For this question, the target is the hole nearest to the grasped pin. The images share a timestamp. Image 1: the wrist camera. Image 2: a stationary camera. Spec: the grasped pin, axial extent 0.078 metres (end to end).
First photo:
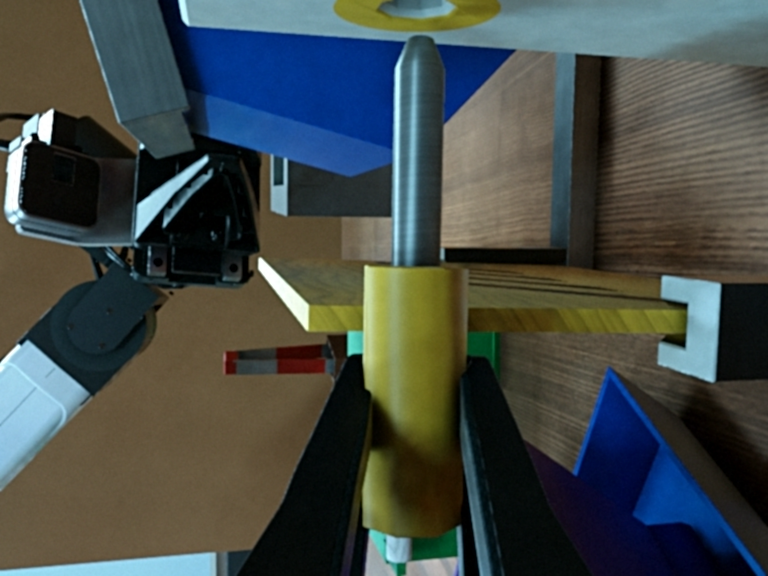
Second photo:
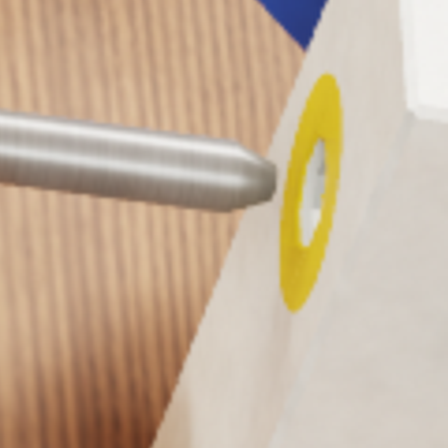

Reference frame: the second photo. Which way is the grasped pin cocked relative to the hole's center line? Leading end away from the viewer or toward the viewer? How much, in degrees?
Away, 2°

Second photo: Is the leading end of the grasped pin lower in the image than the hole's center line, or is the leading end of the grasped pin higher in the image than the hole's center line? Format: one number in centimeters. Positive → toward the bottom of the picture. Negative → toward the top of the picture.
0.0

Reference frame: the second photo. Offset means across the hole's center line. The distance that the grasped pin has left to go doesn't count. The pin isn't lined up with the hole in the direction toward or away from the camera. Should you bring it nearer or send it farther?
Nearer

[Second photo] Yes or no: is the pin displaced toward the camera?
No

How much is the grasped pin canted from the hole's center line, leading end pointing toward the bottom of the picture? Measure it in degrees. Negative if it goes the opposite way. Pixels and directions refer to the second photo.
-1
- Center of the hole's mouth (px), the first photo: [416, 10]
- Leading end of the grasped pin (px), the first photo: [420, 37]
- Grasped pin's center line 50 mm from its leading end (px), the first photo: [413, 350]
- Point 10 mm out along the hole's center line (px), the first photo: [415, 75]
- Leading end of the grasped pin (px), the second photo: [273, 182]
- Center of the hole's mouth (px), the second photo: [310, 192]
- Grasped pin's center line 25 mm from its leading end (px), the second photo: [47, 152]
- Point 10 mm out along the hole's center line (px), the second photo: [220, 179]
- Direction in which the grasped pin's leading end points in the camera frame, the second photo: [0.98, 0.12, 0.17]
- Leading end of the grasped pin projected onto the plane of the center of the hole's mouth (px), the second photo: [306, 187]
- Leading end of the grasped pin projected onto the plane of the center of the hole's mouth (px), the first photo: [421, 14]
